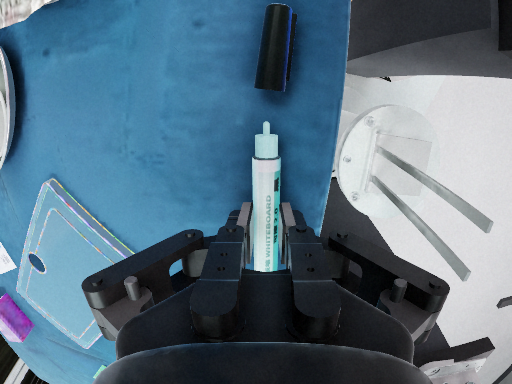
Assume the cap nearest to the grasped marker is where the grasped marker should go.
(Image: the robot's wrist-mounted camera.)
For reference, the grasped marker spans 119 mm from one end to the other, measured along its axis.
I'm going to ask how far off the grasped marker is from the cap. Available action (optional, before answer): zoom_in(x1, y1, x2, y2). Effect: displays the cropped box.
zoom_in(200, 50, 350, 200)
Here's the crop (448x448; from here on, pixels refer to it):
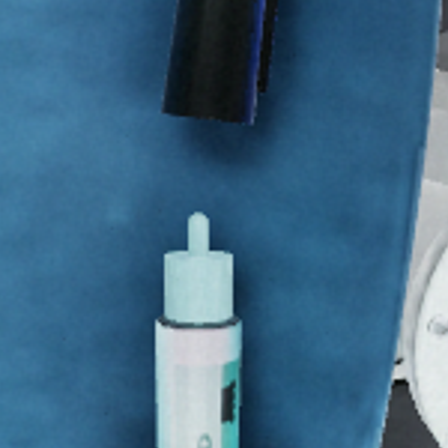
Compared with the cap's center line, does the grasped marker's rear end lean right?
yes
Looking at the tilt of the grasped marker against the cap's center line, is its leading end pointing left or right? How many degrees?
7 degrees left
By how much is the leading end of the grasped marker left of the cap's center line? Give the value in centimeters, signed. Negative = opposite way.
-0.05
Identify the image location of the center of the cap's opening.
[206, 119]
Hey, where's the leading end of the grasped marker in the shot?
[198, 213]
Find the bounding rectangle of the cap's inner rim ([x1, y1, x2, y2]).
[167, 114, 246, 124]
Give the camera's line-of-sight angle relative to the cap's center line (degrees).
90
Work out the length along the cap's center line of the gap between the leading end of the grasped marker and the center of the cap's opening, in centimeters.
1.72
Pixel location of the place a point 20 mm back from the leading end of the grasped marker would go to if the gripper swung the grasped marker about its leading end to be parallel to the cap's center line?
[185, 318]
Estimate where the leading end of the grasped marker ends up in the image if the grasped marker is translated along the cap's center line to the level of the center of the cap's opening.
[209, 119]
